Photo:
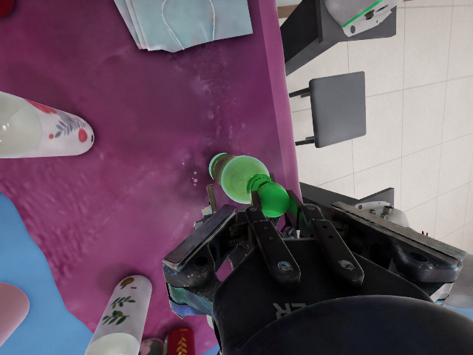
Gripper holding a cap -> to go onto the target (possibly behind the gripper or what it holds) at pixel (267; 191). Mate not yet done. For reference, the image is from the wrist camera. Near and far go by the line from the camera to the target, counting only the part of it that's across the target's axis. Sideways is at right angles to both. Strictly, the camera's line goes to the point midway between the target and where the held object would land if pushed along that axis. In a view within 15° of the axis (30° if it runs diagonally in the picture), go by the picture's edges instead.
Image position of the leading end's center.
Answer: [271, 196]
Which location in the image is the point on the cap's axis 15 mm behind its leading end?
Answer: [273, 203]
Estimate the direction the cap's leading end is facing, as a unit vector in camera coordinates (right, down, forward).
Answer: [0.03, -0.31, 0.95]
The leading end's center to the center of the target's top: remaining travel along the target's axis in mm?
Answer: 7.2 mm
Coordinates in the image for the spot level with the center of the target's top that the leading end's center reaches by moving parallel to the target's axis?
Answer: [267, 194]
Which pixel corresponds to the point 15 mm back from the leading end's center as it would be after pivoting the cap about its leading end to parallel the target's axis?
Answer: [279, 201]
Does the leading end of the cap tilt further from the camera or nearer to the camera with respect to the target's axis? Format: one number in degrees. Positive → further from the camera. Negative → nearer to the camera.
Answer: 13
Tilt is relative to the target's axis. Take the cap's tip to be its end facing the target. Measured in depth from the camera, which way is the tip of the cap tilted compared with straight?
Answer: Away from the camera
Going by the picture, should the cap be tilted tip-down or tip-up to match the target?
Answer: tip-down
